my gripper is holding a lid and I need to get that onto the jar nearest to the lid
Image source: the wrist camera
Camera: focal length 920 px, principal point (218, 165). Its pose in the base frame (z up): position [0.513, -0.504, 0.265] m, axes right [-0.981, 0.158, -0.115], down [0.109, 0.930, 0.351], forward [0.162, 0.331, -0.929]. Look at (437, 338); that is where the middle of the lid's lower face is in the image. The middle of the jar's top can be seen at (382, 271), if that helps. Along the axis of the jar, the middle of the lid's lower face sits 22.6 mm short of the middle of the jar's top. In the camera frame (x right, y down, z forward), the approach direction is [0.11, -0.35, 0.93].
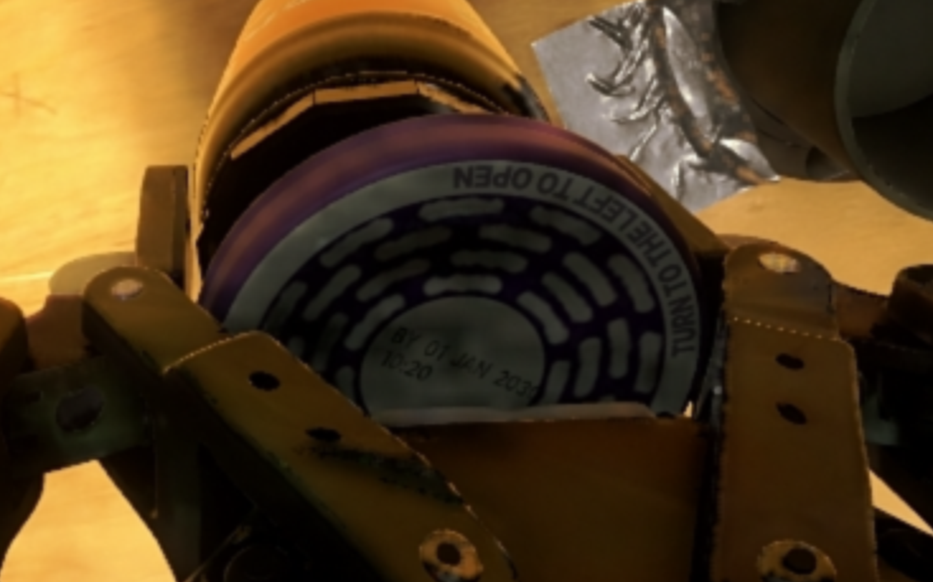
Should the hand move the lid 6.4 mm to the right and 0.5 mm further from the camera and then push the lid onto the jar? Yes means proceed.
No. That move goes the wrong way. Tilt the lid's tail end 7° to the left and 6° nearer to the camera, pivoting on its leading end. Move the lid 6.4 mm to the left and 0.5 mm further from the camera. Then guide it straight on.
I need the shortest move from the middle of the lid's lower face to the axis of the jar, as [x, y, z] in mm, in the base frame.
[6.3, 0.8, 0.0]
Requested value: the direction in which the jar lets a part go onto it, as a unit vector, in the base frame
[0.00, 0.00, -1.00]
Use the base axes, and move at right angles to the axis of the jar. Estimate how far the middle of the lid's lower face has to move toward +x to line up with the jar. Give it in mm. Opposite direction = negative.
6.3
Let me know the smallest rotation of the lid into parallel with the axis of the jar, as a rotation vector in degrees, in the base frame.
[6, 8, 0]
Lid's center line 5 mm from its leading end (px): (446, 361)
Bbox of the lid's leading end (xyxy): [191, 110, 684, 519]
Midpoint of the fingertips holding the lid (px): (370, 190)
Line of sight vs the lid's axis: 39°
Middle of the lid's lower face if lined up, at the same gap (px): (390, 347)
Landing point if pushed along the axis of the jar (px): (422, 263)
